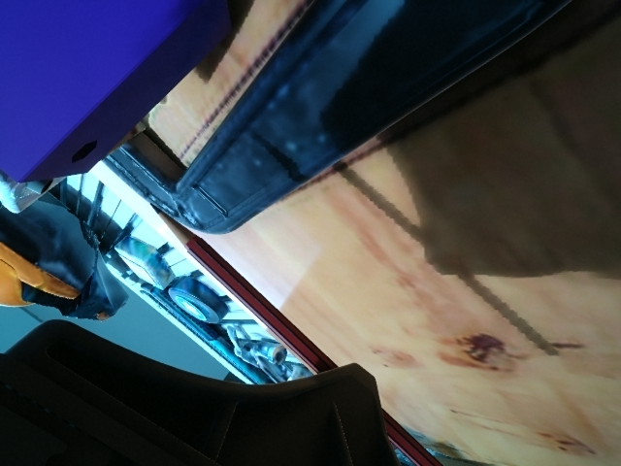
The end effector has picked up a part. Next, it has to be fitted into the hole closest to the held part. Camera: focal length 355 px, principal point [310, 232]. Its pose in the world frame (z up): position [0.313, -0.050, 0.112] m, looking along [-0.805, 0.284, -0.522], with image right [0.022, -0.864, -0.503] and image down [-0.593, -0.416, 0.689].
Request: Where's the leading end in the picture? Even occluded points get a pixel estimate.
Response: [150, 203]
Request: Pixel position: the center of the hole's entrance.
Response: [84, 151]
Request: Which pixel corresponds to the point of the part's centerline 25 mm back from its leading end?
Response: [200, 250]
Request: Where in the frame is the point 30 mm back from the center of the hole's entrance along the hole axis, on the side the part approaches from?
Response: [154, 214]
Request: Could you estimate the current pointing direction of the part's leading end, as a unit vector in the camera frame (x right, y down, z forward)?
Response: [-0.71, -0.70, -0.08]
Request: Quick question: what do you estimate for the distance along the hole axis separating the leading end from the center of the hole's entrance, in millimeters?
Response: 26.2
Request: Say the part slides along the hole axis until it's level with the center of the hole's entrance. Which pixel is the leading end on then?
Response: [91, 149]
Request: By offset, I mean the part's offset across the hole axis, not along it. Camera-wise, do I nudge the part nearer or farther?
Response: nearer
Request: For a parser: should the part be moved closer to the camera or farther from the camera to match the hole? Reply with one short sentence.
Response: It should be moved closer to the camera.
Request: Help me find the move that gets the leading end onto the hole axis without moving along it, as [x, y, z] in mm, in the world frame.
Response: [1.9, -1.5, 2.9]
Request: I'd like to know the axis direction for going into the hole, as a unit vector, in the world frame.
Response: [0.62, 0.79, 0.00]
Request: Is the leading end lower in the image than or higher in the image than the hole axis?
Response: higher
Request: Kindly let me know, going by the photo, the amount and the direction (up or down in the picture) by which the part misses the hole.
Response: Up, 2.0 mm
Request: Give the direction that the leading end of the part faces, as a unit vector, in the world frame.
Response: [0.46, 0.88, -0.08]
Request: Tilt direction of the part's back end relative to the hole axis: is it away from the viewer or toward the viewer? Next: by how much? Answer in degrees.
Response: 12° toward
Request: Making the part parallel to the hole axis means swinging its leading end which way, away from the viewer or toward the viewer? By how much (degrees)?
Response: 12° toward
